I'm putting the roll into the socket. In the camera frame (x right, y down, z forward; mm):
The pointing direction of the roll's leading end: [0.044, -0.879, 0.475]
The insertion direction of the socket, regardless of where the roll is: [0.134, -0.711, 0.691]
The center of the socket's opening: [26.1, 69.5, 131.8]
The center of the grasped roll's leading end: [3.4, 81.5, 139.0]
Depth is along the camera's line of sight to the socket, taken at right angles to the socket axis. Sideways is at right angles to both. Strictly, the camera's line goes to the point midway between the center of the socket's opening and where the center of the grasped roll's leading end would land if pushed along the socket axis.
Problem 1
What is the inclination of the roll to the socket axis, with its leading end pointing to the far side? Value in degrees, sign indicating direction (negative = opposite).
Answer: -16
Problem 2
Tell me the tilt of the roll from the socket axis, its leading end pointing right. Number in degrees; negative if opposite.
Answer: -4
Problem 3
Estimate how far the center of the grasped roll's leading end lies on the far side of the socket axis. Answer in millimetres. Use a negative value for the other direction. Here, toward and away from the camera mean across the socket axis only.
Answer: 12
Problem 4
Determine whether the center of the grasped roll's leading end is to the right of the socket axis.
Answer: No
